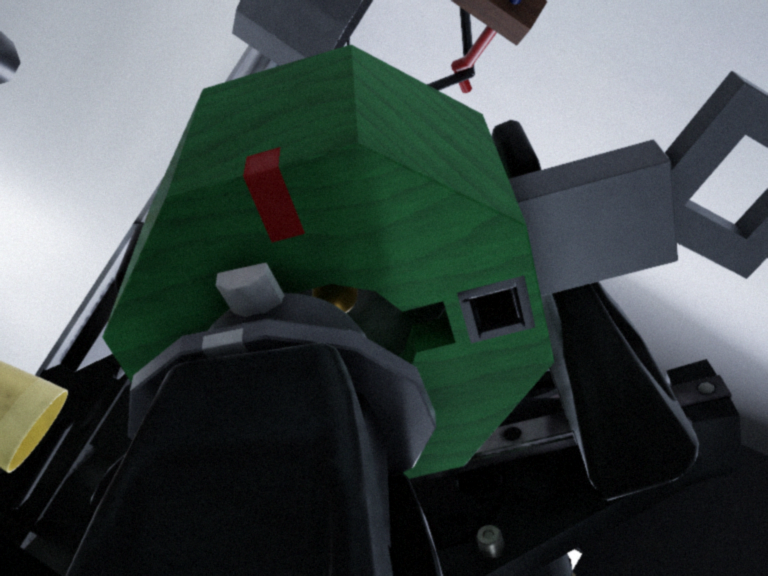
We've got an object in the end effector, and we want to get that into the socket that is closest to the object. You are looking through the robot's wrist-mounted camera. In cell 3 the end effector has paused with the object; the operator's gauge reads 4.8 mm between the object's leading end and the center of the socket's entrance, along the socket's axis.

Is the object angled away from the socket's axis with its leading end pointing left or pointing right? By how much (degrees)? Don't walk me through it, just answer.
0°
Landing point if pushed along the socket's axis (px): [289, 319]
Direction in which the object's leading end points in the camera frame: [-0.03, -0.74, 0.67]
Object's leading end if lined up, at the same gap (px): [336, 371]
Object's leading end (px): [288, 339]

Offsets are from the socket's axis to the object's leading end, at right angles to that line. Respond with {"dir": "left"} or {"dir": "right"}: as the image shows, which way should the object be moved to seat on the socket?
{"dir": "right"}
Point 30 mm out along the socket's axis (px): [337, 503]
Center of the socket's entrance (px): [336, 351]

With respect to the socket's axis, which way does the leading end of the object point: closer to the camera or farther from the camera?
Closer

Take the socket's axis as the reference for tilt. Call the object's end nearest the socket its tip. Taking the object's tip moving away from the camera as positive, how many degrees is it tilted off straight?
-12°

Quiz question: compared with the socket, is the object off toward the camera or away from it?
Toward it

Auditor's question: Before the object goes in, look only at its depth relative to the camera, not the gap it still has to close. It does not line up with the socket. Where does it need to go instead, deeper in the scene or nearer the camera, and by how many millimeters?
Deeper in the scene, 6.0 mm
